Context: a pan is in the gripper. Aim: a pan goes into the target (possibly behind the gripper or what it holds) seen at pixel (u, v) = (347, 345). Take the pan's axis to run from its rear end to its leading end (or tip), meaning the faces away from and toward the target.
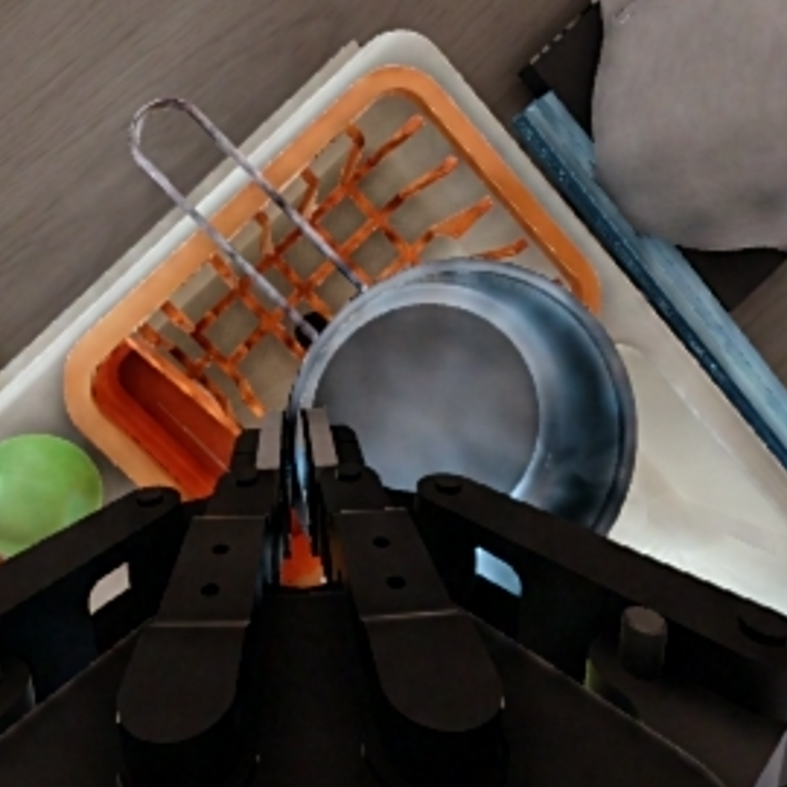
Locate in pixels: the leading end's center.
[426, 421]
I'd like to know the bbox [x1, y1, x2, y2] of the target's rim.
[71, 70, 603, 602]
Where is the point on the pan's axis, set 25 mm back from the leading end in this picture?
[459, 439]
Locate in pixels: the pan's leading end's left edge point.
[293, 424]
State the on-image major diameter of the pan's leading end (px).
270 px
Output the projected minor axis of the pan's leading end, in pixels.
257 px
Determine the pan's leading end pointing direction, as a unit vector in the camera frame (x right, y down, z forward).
[-0.10, -0.05, 0.99]
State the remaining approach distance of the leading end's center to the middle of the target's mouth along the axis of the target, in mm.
Hard to tell from nearly end-on: probably 2 to 22 mm. A look from the side would help.
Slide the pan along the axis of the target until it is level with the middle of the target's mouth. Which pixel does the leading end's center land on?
[417, 414]
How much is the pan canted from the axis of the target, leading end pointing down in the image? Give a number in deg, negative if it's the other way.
2
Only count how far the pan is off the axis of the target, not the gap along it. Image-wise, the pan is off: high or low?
Low
